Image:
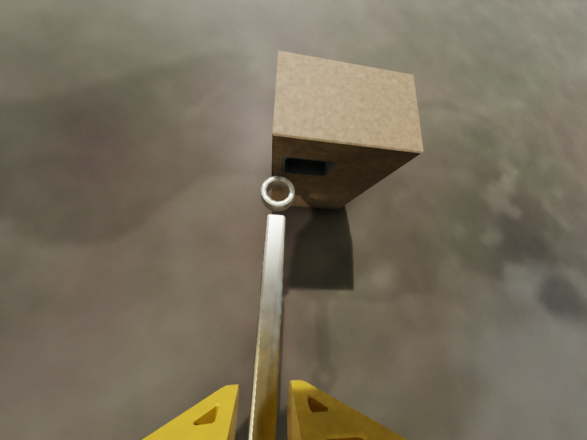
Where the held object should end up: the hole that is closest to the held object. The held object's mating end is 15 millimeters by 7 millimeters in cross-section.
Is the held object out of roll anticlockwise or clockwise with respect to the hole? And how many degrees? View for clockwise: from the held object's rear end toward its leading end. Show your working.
Across its leading end, its midline runs from x=268, y=178 to x=288, y=180
Matched to the hole, that would run from x=268, y=178 to x=288, y=180
So it's rolled about 0°
So: 0 degrees
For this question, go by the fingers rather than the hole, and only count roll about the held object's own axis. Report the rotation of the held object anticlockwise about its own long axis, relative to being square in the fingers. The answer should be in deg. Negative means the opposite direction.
1
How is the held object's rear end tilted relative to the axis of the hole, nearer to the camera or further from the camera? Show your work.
Leading end at x=278, y=179
50 mm back along its center line: x=270, y=298
If it were straight, that would be at x=271, y=296
The difference has a component of 3.8 px nearer to the camera
At about 0.67 px/mm, that's 3.8 / 0.67 = 5.7 mm
Its rear end leans asin(5.7 / 50) = 7° that way, so its leading end points further from the camera
So: nearer
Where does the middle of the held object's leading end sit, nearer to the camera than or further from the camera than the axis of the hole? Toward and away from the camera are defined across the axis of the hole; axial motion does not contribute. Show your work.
Leading end at x=278, y=179, hole at x=307, y=167
Gap along the axis ≈ 5.6 mm
Pushed straight in, it lands at x=279, y=168
Its miss has a component of 1.7 px further from the camera
Scale that way ≈ 1.09 px/mm
Offset = 1.7 / 1.09 = 1.6 mm
So: further
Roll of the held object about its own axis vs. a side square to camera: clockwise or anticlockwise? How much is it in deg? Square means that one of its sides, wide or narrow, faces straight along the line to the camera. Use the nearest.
clockwise, 1 degree
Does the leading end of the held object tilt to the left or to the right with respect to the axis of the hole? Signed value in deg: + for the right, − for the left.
0
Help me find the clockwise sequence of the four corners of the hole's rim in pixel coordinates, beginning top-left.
x=285, y=157, x=333, y=162, x=324, y=175, x=283, y=171
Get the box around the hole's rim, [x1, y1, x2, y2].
[283, 157, 333, 175]
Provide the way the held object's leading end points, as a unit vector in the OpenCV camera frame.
[0.03, -0.95, 0.32]
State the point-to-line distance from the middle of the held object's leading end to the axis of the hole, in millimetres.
12.8 mm
